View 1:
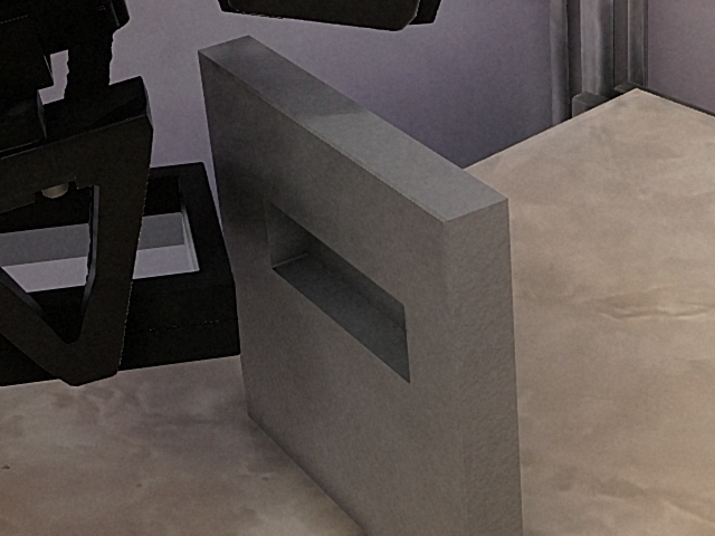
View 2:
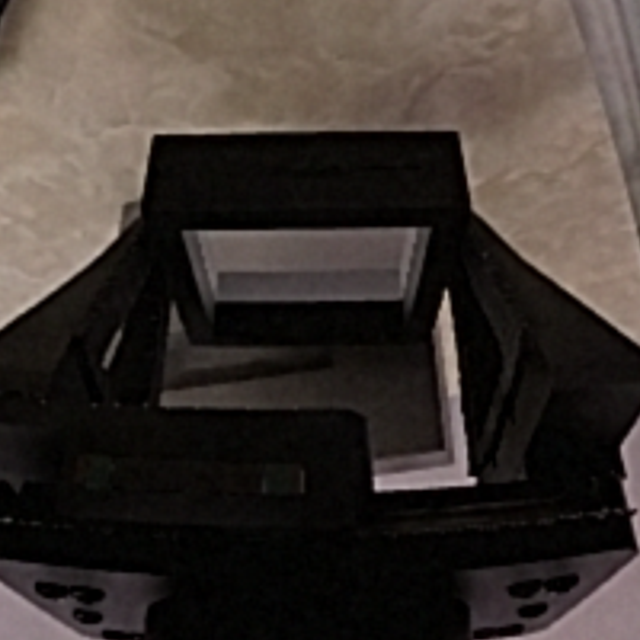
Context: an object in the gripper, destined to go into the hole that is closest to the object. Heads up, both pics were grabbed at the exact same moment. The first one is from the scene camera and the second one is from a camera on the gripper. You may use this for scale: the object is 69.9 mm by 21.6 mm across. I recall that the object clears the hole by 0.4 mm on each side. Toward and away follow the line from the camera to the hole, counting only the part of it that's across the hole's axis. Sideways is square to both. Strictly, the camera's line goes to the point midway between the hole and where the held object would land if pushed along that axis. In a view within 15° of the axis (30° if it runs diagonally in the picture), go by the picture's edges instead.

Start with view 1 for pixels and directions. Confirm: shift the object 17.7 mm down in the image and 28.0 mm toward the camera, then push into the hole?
No. Swing the object's rear end 12.8° down in the image and 15.7° toward the camera, pivoting on its leading end. Then make that move, and guide it straight in.
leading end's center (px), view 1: [221, 252]
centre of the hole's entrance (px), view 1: [332, 285]
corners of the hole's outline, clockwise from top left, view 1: [262, 195], [404, 305], [410, 384], [271, 268]
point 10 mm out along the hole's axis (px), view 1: [298, 298]
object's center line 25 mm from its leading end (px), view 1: [126, 264]
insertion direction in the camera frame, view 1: [0.86, -0.32, 0.41]
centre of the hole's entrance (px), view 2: [230, 352]
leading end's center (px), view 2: [309, 314]
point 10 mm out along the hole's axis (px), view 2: [217, 338]
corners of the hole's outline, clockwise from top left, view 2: [144, 337], [332, 303], [333, 367], [137, 394]
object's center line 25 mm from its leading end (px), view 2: [308, 272]
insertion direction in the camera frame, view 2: [0.32, 0.60, 0.73]
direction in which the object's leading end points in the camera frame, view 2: [-0.02, 0.61, 0.79]
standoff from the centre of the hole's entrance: 14.9 mm
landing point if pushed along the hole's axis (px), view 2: [326, 336]
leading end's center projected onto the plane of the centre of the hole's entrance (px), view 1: [271, 235]
